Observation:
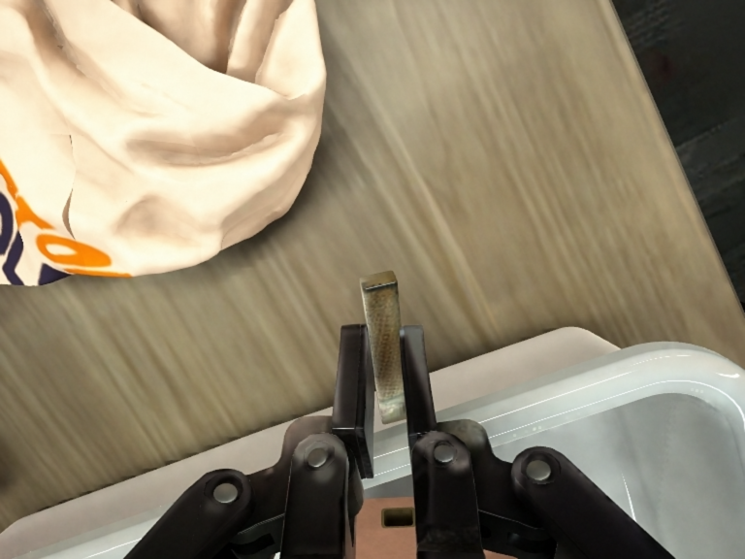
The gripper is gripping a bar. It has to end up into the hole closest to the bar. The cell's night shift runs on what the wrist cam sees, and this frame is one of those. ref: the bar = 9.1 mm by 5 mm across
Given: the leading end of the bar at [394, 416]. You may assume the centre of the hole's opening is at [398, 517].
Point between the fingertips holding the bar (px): [386, 346]
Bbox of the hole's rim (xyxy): [383, 508, 413, 526]
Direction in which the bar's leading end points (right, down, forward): [0.10, 0.75, 0.66]
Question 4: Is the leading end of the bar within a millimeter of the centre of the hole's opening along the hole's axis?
No
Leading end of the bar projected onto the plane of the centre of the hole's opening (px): [403, 522]
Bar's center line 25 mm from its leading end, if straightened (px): [389, 358]
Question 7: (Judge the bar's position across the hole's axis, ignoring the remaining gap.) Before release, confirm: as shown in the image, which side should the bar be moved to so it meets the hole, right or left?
Left
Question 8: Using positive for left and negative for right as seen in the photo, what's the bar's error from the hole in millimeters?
-1.7 mm
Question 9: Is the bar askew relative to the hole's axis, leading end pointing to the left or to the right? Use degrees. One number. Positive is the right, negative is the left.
1
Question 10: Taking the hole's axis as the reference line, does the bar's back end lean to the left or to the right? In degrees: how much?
1° left
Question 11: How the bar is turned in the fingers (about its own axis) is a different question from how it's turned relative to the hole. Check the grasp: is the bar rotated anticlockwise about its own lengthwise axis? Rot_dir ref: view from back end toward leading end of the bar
Yes
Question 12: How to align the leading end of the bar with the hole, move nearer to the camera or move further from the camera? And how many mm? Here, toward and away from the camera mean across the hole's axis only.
2.4 mm further
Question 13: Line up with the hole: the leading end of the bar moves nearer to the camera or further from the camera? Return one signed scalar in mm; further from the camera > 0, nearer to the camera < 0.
2.4
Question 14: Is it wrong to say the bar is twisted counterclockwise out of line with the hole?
No
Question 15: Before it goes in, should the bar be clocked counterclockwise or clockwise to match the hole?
clockwise
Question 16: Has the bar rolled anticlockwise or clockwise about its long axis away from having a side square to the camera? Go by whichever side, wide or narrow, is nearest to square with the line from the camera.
Anticlockwise
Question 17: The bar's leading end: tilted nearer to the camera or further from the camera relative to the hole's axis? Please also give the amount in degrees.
8° further
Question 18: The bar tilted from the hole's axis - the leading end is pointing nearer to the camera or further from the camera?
Further
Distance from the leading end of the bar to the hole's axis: 3.0 mm
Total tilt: 8°
